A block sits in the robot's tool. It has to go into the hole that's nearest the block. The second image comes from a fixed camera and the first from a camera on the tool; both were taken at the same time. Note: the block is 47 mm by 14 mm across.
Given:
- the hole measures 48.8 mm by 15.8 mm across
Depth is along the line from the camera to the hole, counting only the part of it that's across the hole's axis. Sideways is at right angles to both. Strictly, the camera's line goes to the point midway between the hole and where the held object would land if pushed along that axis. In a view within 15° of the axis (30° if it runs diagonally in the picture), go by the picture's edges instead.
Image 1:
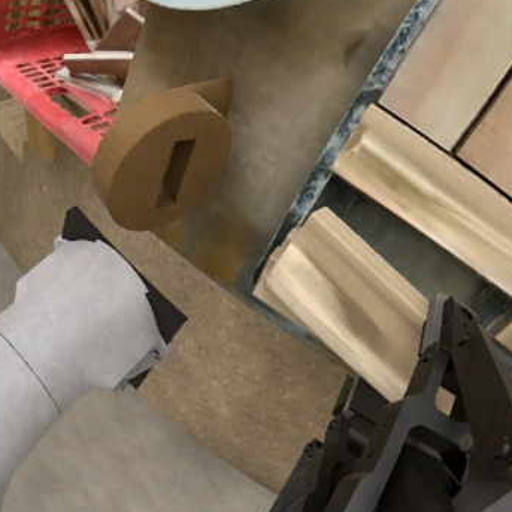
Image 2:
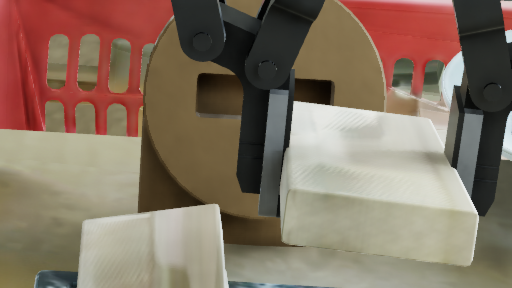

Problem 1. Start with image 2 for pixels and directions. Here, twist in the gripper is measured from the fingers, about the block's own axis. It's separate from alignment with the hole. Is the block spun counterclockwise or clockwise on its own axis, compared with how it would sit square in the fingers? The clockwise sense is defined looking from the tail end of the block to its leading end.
Clockwise
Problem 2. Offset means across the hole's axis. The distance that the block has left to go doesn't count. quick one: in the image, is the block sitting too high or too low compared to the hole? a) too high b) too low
b
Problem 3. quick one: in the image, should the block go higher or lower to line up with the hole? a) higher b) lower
a
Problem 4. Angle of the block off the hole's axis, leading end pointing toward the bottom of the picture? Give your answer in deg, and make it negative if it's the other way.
-3.3
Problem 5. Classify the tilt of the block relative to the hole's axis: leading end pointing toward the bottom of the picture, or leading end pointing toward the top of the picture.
Up
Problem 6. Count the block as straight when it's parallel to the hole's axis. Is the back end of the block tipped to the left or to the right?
left
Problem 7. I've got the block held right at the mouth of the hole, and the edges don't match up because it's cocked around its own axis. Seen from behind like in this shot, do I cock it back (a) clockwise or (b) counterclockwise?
b
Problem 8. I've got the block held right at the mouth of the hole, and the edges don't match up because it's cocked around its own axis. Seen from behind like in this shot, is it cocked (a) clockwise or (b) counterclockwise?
a
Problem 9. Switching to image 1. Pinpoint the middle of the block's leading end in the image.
x=292, y=245
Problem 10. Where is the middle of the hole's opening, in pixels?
x=174, y=175
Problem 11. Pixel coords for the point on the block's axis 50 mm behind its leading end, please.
x=373, y=322
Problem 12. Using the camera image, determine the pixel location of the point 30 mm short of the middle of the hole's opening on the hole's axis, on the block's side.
x=204, y=208
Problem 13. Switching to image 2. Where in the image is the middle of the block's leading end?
x=354, y=130
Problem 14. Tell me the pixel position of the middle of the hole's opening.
x=265, y=98
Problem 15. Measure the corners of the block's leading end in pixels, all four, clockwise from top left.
x=283, y=99, x=432, y=118, x=425, y=162, x=277, y=143
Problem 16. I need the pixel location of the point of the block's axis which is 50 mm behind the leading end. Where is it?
x=361, y=158
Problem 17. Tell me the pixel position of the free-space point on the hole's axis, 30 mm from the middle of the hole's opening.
x=269, y=106
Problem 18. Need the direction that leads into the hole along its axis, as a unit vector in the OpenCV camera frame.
[-0.04, -0.11, 0.99]
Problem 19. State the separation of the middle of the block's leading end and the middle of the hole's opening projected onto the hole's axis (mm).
84.4 mm
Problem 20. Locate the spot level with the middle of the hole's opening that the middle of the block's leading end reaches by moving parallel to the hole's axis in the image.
x=333, y=105
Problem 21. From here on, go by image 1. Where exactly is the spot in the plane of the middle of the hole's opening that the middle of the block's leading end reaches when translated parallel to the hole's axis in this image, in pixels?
x=187, y=139
